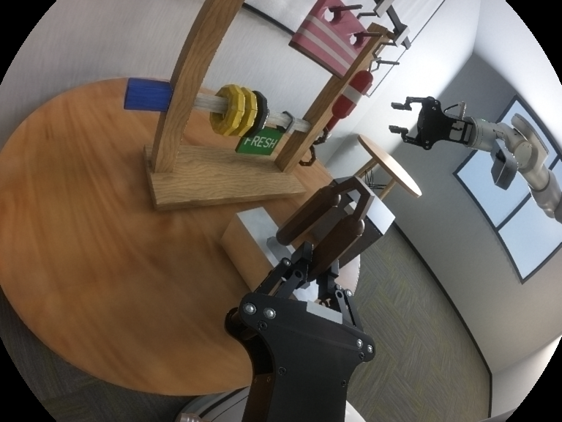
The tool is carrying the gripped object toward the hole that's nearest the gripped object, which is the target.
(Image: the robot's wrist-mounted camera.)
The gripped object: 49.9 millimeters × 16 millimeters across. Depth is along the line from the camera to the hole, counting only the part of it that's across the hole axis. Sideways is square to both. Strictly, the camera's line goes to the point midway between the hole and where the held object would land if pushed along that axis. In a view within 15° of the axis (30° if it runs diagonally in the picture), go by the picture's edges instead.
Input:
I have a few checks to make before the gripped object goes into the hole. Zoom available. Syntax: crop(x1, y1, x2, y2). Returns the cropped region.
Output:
crop(250, 170, 430, 350)
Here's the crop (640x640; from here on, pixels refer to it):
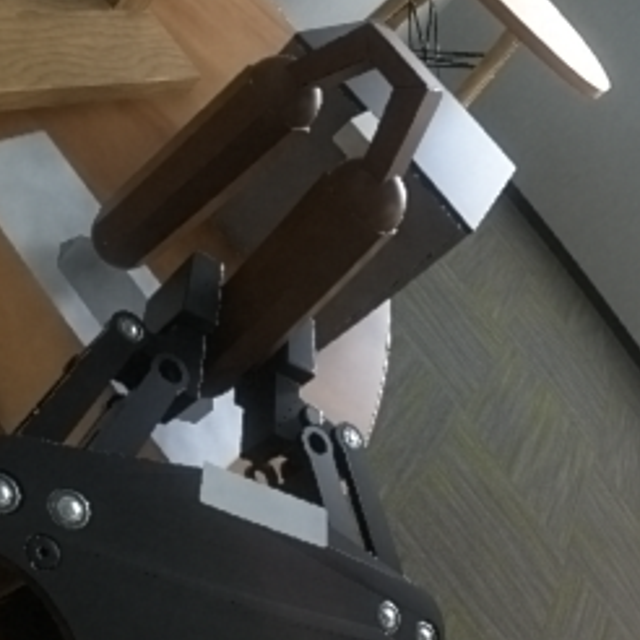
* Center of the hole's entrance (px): x=136, y=326
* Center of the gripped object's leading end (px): x=143, y=316
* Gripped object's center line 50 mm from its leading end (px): x=295, y=171
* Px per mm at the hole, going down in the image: 4.4
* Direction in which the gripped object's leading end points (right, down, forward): [-0.55, 0.67, 0.50]
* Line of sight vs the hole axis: 45°
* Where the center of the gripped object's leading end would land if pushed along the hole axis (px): x=135, y=324
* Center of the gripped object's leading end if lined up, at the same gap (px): x=144, y=318

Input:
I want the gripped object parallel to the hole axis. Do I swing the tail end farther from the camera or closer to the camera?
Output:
Closer

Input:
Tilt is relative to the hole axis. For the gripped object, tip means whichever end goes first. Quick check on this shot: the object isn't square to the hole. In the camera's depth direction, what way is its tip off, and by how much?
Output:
Toward the camera, 6°

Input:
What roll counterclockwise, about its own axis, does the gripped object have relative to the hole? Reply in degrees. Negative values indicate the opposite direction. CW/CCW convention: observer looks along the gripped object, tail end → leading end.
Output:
-9
